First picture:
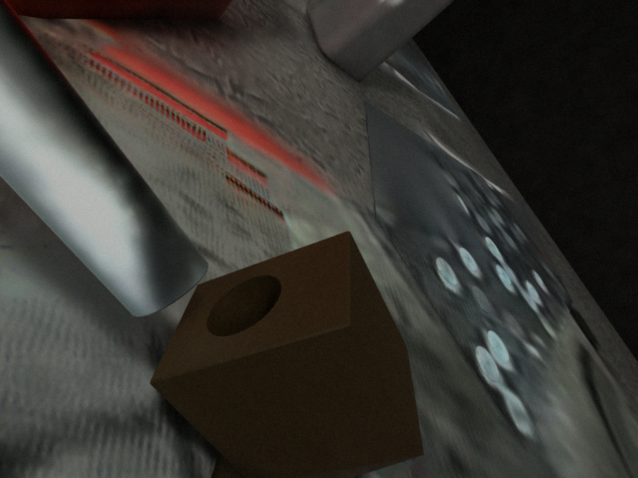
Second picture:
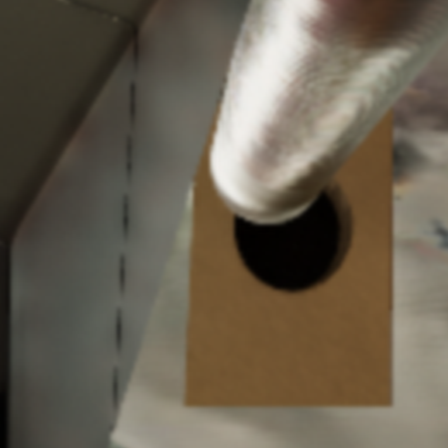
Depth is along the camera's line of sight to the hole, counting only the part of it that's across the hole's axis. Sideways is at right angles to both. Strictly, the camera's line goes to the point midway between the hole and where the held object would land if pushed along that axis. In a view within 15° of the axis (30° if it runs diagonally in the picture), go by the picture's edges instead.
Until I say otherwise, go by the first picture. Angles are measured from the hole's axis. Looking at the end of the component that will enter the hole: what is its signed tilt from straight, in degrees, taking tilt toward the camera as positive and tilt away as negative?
2.3°

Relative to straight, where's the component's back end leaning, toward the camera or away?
It's leaning away from the camera.

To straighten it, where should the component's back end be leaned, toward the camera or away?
It should be leaned toward the camera.

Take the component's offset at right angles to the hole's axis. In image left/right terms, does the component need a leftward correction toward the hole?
No

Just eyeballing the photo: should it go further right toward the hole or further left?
It should go further right.
